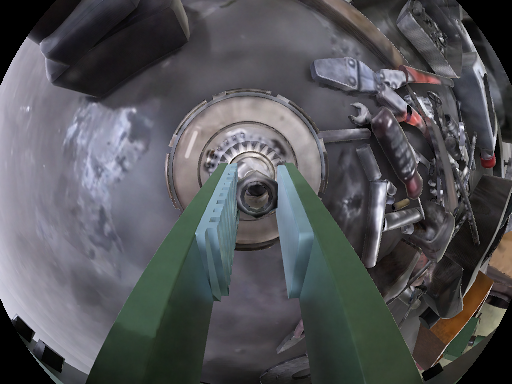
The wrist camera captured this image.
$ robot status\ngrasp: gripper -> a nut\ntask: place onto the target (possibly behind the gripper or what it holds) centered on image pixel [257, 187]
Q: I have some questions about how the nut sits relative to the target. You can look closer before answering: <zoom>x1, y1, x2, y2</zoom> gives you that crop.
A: <zoom>210, 150, 310, 250</zoom>
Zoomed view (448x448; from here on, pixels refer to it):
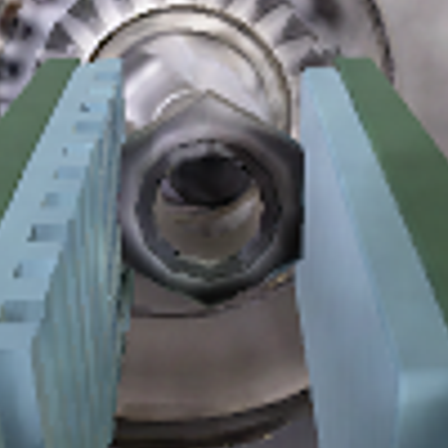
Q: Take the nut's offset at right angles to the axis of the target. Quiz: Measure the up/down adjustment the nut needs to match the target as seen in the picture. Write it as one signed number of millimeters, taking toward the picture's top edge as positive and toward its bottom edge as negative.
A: +2 mm
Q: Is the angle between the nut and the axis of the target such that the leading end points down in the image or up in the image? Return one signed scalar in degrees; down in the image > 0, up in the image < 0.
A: 0
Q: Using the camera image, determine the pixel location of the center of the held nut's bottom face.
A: x=209, y=189
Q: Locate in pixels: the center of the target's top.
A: x=213, y=166
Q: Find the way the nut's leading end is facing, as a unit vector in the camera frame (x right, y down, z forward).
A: [0.01, -0.21, 0.98]
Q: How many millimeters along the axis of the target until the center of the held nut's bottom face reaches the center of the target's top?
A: Can't tell exactly from nearly end-on: roughly 0 to 11 mm. A side view would settle it.
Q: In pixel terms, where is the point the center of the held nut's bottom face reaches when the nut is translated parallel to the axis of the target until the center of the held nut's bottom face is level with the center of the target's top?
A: x=207, y=186
